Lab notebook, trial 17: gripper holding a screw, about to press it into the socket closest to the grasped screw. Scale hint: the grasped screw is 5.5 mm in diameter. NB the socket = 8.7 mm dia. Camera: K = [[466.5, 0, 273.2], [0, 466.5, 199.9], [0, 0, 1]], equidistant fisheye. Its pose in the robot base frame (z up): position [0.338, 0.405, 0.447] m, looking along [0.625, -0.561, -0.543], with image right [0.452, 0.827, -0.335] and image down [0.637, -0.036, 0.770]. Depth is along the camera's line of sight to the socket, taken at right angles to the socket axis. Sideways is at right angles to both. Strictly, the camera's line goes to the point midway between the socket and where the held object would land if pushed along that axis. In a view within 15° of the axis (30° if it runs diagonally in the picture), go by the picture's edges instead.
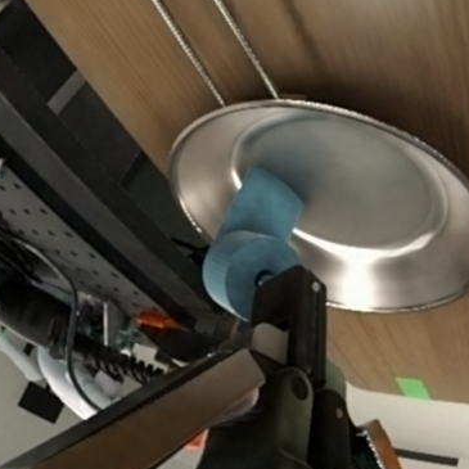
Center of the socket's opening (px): (265, 281)
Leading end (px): (265, 283)
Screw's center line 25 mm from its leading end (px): (309, 287)
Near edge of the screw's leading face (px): (259, 280)
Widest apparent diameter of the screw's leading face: 16 px
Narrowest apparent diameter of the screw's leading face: 13 px
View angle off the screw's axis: 33°
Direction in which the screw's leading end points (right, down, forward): [-0.56, 0.10, 0.83]
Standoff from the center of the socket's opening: 3.9 mm
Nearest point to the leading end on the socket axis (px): (270, 283)
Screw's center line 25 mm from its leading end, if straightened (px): (300, 298)
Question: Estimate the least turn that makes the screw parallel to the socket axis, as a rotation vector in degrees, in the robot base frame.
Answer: [10, 3, 2]
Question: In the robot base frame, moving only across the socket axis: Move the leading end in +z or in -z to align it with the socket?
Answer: -z
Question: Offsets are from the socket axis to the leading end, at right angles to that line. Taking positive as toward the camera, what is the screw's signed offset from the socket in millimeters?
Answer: +1.9 mm
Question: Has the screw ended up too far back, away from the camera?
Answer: No
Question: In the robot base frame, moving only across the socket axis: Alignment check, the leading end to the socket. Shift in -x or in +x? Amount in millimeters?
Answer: +x, 1.4 mm
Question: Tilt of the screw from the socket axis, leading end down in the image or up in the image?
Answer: Down
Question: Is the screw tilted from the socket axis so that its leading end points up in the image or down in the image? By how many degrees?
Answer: Down, 10°
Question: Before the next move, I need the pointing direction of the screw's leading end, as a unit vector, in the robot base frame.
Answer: [0.33, -0.93, -0.19]
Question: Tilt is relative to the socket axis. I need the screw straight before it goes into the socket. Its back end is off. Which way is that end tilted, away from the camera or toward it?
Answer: Away from the camera.
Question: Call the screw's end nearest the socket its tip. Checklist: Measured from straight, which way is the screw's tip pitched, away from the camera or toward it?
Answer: The tip is pitched 4° toward the camera.
